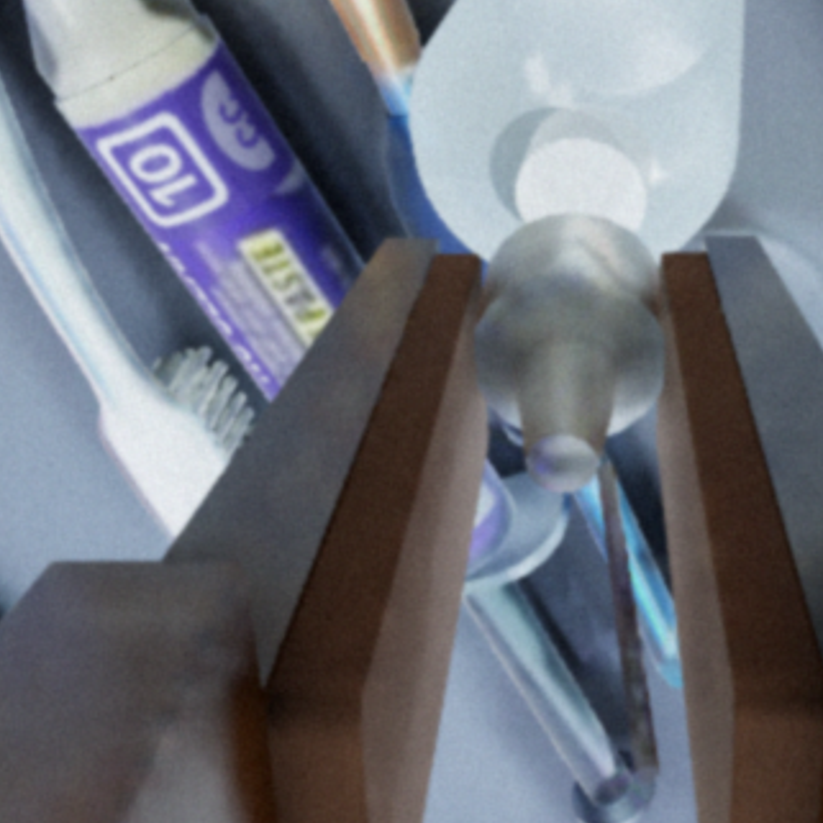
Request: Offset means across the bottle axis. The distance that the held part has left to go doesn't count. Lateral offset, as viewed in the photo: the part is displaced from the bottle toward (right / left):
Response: Right

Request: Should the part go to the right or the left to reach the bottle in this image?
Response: The left

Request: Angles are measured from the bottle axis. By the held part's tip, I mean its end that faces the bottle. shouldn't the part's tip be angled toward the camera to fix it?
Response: yes

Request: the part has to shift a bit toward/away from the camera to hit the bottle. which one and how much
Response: toward, 5 mm

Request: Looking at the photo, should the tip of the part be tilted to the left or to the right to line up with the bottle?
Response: To the right.
